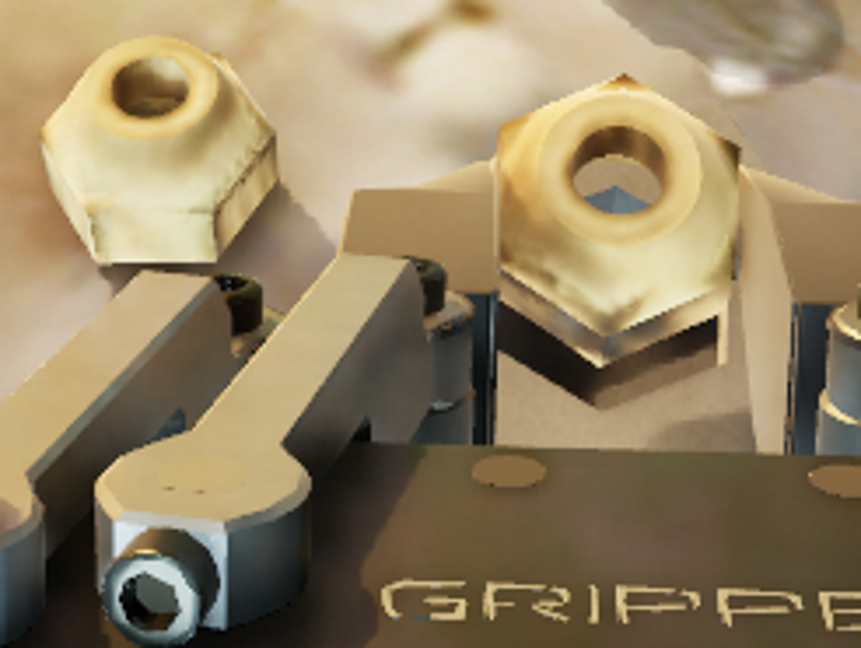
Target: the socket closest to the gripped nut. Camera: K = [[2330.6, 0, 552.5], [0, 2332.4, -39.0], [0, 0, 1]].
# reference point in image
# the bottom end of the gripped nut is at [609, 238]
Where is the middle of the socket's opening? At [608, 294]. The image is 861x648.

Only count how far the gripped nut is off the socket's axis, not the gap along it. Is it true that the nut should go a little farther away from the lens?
Yes
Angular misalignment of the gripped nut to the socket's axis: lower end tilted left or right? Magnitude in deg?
1° left
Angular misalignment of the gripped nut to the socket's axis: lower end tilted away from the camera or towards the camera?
away
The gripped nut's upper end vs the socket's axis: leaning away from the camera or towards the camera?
towards
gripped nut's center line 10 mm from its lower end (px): [614, 202]
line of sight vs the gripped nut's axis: 21°
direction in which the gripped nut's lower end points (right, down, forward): [-0.03, 0.46, 0.89]
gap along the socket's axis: 14 mm
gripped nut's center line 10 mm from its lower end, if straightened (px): [614, 178]
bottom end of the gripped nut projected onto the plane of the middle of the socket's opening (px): [602, 316]
